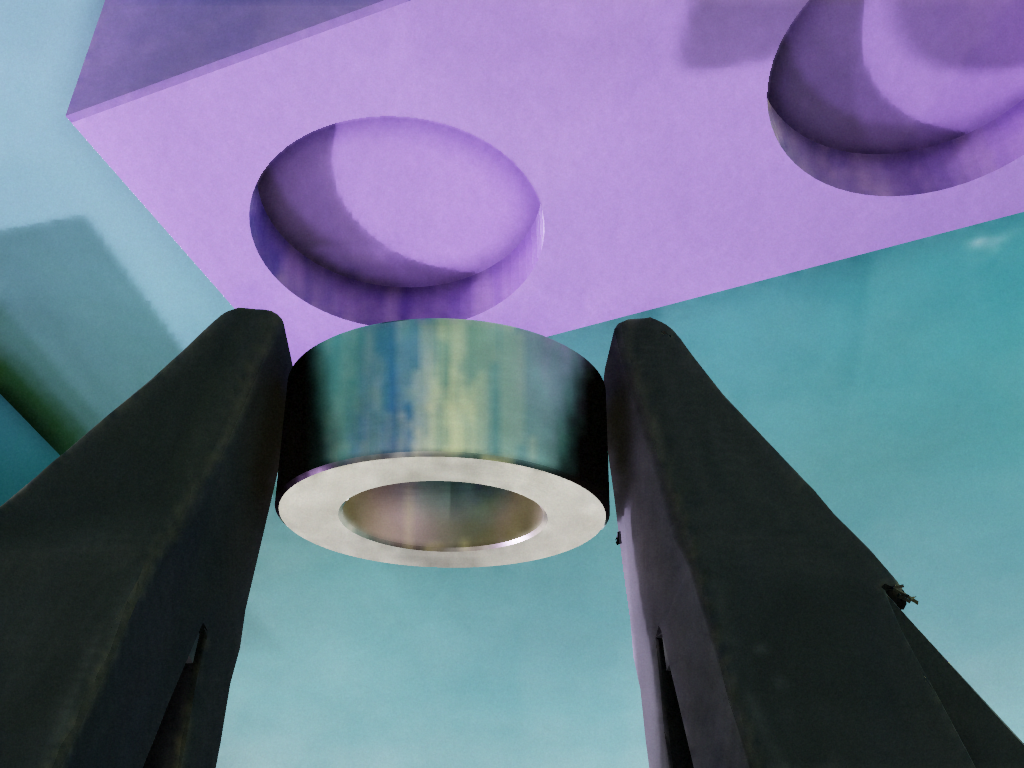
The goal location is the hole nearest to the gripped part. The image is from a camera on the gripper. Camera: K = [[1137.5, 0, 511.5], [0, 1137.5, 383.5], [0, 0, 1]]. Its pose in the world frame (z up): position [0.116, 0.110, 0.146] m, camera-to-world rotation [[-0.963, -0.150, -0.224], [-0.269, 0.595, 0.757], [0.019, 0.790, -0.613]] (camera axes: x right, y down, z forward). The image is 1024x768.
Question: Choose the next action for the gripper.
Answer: Swing the gripped part's back end 12 degrees towards the camera, pivoting on its leading end. Shift the gripped part 5.0 mm left and 10.7 mm away from the camera. Then slide it straight in.

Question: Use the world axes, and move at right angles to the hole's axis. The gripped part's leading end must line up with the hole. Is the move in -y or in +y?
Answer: +y

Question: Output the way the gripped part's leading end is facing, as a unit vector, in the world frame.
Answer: [0.03, -0.20, -0.98]

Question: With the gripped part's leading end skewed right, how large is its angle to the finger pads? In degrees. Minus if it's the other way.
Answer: 0

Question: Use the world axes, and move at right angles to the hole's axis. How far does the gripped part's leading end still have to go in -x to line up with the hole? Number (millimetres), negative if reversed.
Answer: -2.9

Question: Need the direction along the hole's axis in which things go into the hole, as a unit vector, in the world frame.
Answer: [0.00, 0.00, -1.00]

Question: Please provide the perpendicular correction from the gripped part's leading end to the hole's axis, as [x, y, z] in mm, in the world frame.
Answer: [2.9, 11.4, 0.0]
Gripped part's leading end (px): (447, 394)
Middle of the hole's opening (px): (398, 233)
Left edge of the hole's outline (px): (249, 225)
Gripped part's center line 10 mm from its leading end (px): (443, 513)
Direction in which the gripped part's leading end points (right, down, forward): [0.01, -0.90, 0.44]
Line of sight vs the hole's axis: 45 degrees
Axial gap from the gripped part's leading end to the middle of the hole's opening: 28.5 mm
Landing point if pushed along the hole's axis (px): (452, 155)
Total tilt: 12 degrees
